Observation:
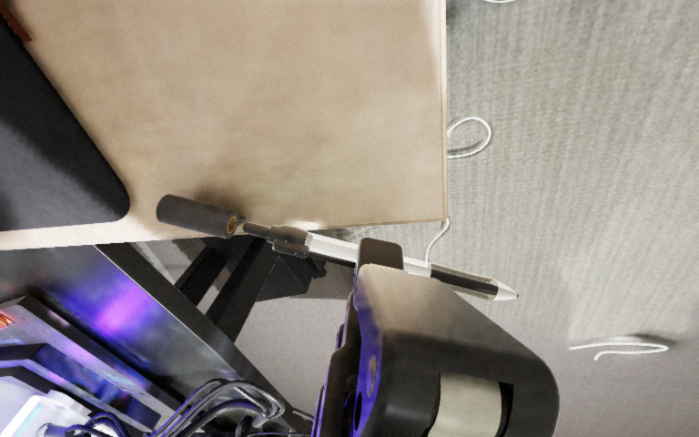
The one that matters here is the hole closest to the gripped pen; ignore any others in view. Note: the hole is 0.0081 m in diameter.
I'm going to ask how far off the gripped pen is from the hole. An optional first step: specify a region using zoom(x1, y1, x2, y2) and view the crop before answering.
zoom(200, 160, 310, 270)
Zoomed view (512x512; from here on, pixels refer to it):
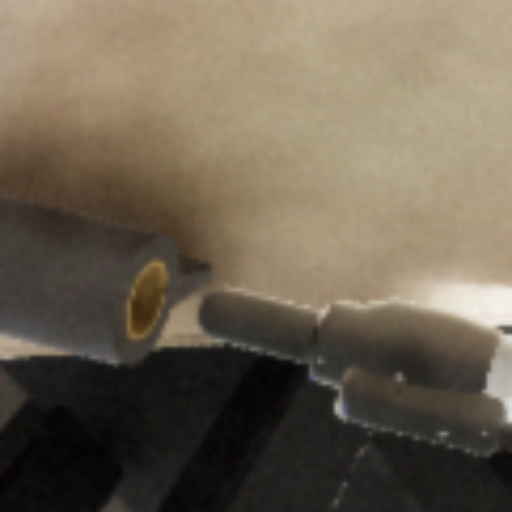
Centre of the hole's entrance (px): (147, 300)
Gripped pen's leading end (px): (205, 309)
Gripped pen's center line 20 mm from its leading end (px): (380, 353)
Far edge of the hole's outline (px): (161, 303)
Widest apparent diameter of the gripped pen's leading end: 54 px
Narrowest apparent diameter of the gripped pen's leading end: 19 px
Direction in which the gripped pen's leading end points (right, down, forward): [-0.97, -0.24, 0.01]
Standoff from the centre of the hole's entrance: 0.0075 m
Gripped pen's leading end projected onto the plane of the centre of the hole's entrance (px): (139, 293)

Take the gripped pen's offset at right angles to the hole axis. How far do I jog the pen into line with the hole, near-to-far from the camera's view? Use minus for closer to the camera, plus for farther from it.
+2.6 mm

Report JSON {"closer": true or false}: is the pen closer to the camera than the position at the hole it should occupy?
{"closer": true}

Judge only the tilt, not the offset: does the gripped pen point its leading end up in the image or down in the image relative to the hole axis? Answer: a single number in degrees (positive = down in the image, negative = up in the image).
0
